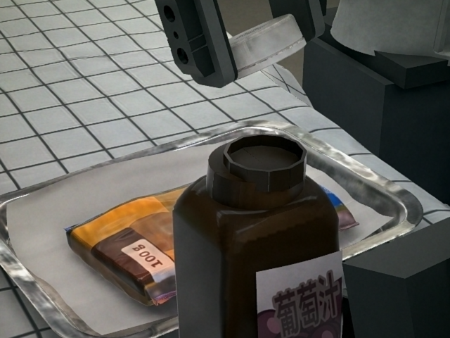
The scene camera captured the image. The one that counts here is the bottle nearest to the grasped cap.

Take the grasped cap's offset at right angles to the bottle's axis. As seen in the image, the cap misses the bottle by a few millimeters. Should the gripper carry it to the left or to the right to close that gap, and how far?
To the right, 3 mm
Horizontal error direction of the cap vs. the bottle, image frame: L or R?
L
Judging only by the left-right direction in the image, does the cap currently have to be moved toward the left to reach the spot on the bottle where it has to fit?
No
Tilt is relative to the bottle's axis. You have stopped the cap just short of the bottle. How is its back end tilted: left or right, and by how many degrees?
Left, 25°
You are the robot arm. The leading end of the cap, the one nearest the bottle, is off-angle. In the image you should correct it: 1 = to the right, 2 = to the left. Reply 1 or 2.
2
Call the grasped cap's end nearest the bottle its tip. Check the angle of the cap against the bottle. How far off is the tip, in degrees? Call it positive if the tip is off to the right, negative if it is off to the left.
+25°
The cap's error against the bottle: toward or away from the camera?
Away
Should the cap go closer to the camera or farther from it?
Closer
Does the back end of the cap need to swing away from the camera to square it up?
No
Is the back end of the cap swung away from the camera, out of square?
Yes
